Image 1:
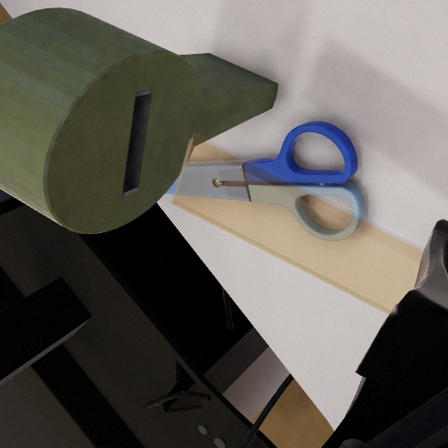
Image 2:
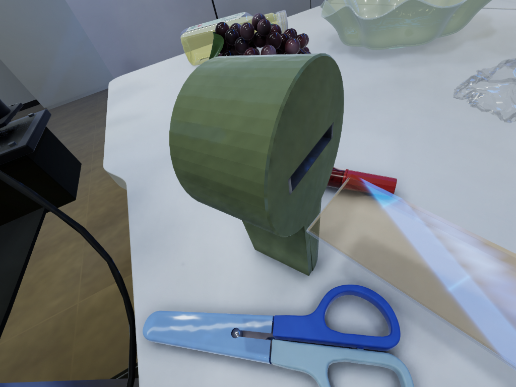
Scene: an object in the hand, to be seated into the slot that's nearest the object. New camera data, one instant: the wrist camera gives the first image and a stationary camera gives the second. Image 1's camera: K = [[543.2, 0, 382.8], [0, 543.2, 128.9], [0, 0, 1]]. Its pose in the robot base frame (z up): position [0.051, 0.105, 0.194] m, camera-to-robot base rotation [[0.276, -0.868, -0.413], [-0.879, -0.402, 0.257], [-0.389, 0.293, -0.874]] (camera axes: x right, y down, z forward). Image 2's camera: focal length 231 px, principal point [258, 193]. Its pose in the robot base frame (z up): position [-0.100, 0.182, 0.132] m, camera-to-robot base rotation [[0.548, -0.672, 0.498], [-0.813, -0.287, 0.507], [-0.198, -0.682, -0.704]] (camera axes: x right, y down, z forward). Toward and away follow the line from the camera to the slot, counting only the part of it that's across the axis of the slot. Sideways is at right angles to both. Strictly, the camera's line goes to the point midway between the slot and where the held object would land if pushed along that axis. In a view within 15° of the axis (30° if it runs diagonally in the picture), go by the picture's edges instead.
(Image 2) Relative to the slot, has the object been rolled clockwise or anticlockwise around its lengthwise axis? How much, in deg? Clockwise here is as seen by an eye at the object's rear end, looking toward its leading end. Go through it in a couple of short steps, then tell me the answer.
Across its leading end, its midline runs from [306, 230] to [350, 175]
Matched to the slot, that would run from [306, 228] to [349, 177]
So it's rolled about 4° anticlockwise
Answer: 4 deg anticlockwise

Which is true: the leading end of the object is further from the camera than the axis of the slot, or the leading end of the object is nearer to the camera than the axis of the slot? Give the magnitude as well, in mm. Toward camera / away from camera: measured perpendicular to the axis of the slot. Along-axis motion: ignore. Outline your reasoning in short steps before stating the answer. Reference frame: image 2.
Image 2: leading end at [330, 200], slot at [313, 155]
Image 1: leading end at [182, 168], slot at [136, 144]
Let g be the gap along the axis, d the offset away from image 2's camera, and s the offset downward in image 2
s ≈ 13.4 mm
In image 2 it looks 8.8 mm out along the axis: 0.94 g + 0.33 d - 0.03 s = 8.8
In image 1 it looks 0.3 mm across the axis (down is positive): -0.99 d + 0.12 s = 0.3
Solving: g = 9.3 mm, d = 1.3 mm
Answer: 1.3 mm further

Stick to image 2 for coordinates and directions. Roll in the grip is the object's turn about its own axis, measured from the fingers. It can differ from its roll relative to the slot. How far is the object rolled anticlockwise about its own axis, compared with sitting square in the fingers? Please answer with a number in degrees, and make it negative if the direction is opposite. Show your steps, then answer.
Across its leading end, its midline runs from [306, 230] to [350, 175]
Square in the fingers, that would run from [306, 228] to [349, 177]
So it's rolled about 4° anticlockwise
Answer: 4

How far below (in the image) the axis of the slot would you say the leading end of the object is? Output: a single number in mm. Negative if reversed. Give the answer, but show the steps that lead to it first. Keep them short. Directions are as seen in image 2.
Leading end at [330, 200], slot at [313, 155]
Gap along the axis ≈ 9.3 mm
Pushed straight in, it lands at [304, 193]
Its miss has a component of 38.9 px toward the bottom of the picture
Scale that way ≈ 2.91 px/mm
Offset = 38.9 / 2.91 = 13.4 mm
Answer: 13.4

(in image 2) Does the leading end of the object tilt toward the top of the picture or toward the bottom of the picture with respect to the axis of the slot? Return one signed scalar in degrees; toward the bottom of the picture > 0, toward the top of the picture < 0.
-13

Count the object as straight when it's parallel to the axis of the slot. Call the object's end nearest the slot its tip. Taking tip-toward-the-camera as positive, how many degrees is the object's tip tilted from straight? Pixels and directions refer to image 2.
2 degrees
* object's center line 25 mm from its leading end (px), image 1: [251, 204]
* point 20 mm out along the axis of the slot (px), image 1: [189, 171]
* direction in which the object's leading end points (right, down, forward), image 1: [-0.89, -0.45, 0.04]
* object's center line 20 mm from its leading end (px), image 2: [390, 234]
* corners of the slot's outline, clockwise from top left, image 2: [332, 124], [331, 138], [292, 191], [290, 177]
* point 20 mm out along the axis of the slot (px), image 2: [376, 168]
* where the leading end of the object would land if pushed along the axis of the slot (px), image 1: [159, 157]
